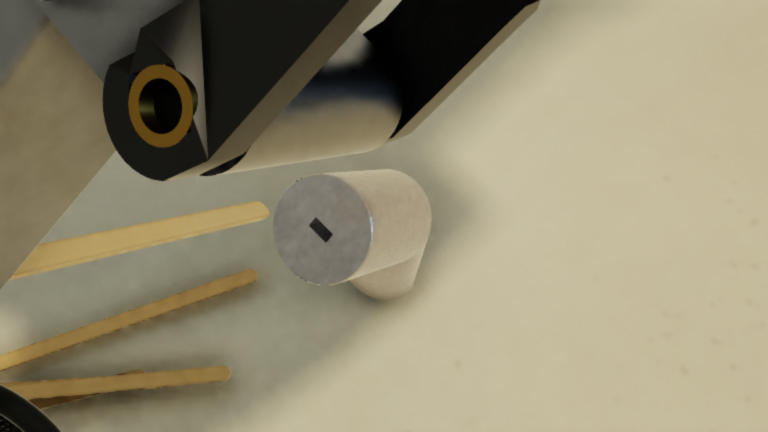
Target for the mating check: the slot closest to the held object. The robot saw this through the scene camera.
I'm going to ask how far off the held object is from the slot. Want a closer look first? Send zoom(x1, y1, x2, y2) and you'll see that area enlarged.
zoom(150, 130, 350, 330)
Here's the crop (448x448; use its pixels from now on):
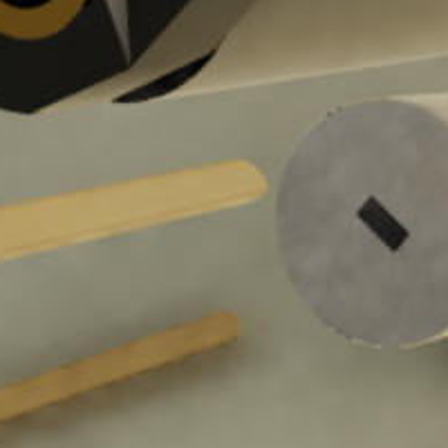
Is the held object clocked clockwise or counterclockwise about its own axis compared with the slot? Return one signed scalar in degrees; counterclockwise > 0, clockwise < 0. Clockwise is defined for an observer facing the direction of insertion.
-8
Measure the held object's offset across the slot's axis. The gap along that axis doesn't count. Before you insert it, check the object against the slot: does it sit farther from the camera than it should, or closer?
Farther
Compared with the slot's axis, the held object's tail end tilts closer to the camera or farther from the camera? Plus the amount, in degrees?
3 degrees farther
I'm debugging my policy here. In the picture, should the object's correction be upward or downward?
Downward
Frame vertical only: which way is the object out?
Toward the top
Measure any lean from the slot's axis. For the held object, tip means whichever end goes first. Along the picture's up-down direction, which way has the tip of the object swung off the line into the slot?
Upward
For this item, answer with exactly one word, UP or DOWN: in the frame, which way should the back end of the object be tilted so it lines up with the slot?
UP
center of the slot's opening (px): [382, 223]
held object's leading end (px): [258, 177]
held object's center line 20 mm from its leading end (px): [142, 202]
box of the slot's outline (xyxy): [355, 194, 410, 253]
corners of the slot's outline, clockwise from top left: [371, 194], [410, 234], [394, 253], [355, 213]
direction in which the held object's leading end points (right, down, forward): [0.43, -0.13, 0.90]
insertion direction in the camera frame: [0.39, -0.08, 0.92]
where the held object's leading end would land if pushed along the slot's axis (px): [361, 163]
